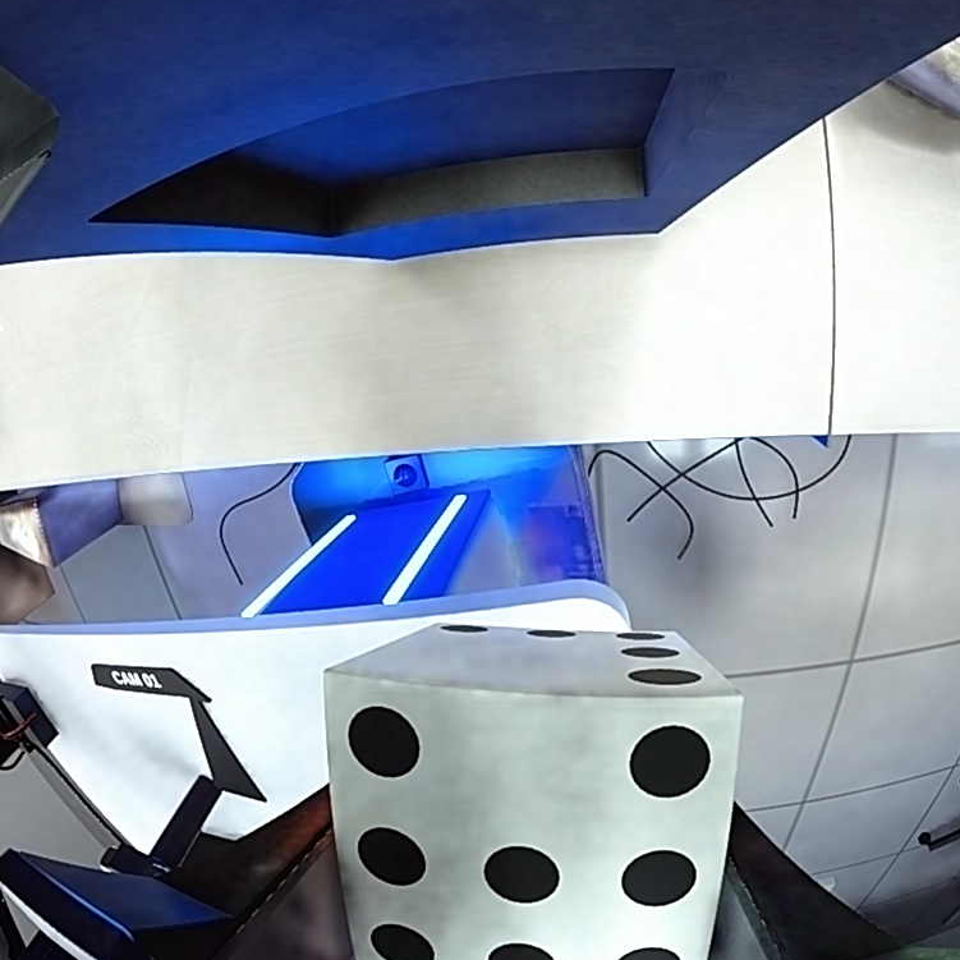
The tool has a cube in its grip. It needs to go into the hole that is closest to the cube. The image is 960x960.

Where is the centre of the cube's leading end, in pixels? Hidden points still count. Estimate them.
[543, 649]

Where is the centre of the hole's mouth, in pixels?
[433, 180]

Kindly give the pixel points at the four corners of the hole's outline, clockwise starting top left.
[81, 223], [734, 70], [647, 197], [331, 238]

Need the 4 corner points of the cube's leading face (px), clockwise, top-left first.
[319, 666], [435, 620], [677, 630], [746, 690]

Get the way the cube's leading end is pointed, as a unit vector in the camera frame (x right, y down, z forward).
[0.03, -0.99, 0.13]

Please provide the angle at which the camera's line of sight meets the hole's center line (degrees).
77

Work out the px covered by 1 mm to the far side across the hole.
1.6

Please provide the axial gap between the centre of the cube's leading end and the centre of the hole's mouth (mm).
77.7

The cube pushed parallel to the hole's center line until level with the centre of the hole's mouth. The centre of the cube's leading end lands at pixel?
[493, 177]

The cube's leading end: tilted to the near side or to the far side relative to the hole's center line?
Far side

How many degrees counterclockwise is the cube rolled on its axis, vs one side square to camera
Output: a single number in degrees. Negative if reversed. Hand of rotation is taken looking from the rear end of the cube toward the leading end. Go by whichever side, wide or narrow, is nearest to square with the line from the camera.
5

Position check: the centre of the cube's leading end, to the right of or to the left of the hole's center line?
Right

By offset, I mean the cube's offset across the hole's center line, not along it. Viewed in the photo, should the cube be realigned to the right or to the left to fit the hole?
Left

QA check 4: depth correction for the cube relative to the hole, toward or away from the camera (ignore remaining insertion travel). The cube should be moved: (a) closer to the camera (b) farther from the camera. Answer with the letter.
a

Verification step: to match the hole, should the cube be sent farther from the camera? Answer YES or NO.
NO

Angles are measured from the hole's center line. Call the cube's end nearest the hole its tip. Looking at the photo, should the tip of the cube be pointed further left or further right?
It should be pointed further left.

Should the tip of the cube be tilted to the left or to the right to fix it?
The tip should be tilted to the left.
